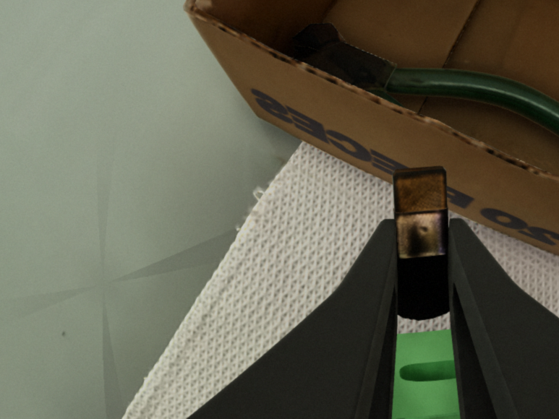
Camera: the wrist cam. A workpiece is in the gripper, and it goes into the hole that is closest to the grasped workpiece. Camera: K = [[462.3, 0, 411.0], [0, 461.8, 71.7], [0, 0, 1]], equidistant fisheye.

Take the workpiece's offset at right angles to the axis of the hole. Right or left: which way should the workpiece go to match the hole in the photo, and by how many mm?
Right, 4 mm
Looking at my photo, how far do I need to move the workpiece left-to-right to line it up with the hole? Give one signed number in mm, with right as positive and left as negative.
+4 mm
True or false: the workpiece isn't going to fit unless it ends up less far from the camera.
False
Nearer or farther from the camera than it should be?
nearer
